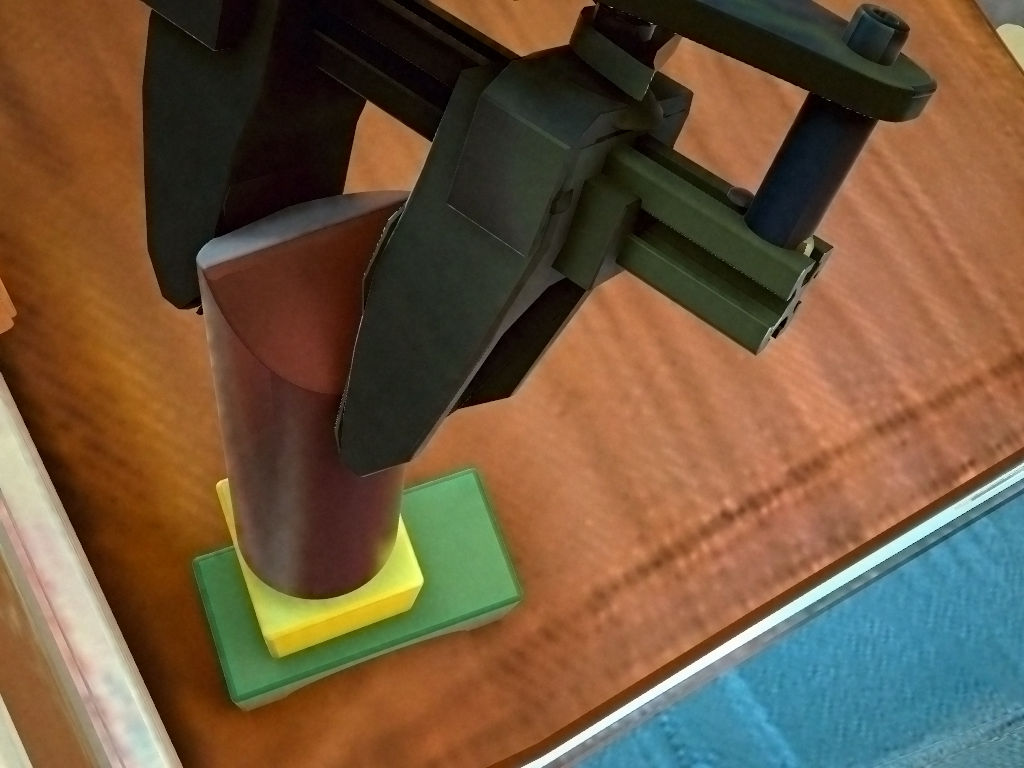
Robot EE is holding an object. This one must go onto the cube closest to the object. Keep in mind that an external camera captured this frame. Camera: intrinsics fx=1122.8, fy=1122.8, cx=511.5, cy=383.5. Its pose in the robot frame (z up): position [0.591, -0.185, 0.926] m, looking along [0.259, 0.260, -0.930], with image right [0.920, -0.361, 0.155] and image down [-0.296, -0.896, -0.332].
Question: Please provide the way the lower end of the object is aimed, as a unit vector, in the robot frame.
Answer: [-0.07, -0.21, -0.97]
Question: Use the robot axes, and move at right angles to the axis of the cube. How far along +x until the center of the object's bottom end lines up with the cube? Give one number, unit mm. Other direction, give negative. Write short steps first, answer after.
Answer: Move right ≈ 0.3 mm, along [0.93, -0.37, 0.00]
Move toward the bottom of the picture ≈ -0.2 mm, along [-0.37, -0.93, 0.00]
x: 0.3 × 0.93 + -0.2 × -0.37 = 0.4 mm
Answer: 0.4
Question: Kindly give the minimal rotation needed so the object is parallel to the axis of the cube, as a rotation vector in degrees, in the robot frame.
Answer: [12, -4, 0]
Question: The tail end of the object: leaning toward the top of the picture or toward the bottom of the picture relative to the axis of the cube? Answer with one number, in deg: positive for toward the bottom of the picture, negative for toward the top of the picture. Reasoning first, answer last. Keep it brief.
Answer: Lower end at [317, 526]
50 mm back along its center line: [317, 365]
If it were straight, that would be at [315, 444]
The difference has a component of 81.1 px toward the top of the picture
At about 7.2 px/mm, that's 81.1 / 7.2 = 11.3 mm
Its tail end leans asin(11.3 / 50) = 13° that way, so its lower end points toward the bottom of the picture
Answer: -13
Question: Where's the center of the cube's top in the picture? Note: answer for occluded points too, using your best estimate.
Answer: [319, 532]
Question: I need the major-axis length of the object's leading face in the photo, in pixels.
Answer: 161
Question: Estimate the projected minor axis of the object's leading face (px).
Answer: 144
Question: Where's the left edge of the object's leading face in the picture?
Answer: [236, 524]
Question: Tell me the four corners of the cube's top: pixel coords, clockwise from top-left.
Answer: [212, 480], [371, 429], [427, 584], [264, 643]
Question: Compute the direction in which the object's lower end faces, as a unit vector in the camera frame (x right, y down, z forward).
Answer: [-0.14, 0.54, 0.83]
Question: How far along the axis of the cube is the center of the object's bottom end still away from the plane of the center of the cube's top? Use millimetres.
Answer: Hard to tell when looking along the axis: probably 0 to 14 mm. A look from the side would settle it.
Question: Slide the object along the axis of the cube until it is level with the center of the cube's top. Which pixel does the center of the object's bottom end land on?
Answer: [318, 533]
